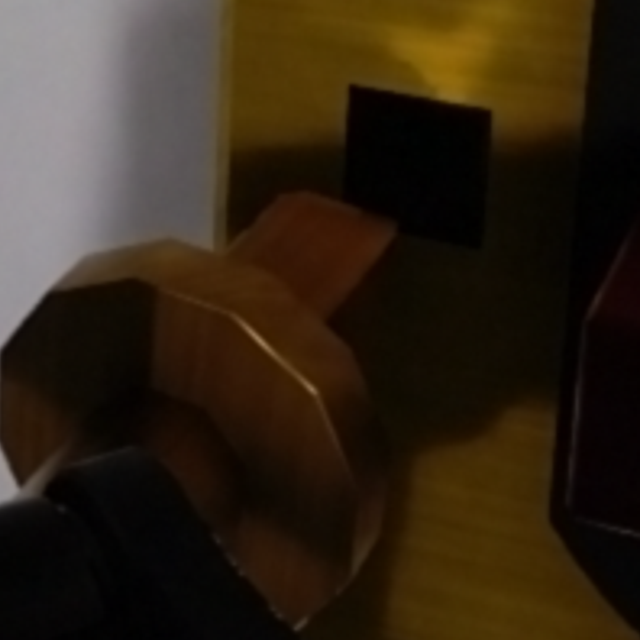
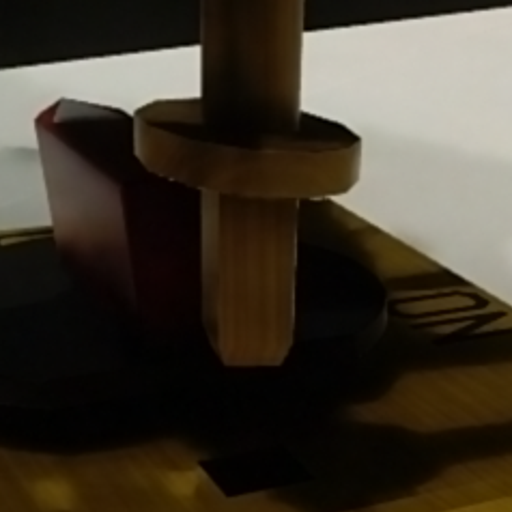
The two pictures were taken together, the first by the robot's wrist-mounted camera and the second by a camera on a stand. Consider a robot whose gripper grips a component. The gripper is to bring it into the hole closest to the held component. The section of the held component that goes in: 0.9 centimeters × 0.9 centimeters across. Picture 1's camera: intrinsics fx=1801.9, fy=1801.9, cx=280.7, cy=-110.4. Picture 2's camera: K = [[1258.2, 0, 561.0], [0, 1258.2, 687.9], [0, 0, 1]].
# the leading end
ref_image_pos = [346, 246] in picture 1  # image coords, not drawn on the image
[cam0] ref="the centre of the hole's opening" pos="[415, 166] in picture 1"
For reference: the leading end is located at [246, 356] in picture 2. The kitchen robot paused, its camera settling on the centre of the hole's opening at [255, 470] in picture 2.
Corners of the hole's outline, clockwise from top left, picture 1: [355, 91], [485, 115], [475, 242], [348, 215]
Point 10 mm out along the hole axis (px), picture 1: [373, 214]
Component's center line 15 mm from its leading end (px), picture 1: [255, 357]
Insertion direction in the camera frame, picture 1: [0.38, -0.22, 0.90]
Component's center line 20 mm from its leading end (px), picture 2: [249, 188]
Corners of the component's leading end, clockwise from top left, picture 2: [206, 344], [269, 344], [287, 367], [221, 369]
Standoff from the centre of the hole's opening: 15 mm
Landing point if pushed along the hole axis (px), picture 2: [258, 470]
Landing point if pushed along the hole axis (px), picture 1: [412, 169]
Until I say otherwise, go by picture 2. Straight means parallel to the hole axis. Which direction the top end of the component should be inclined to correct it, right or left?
It should be inclined to the left.
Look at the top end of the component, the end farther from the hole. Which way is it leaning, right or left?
Right
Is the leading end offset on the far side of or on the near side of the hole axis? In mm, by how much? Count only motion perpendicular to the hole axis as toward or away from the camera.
0 mm
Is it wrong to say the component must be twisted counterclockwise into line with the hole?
No
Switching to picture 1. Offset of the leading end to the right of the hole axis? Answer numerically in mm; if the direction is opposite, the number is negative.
0
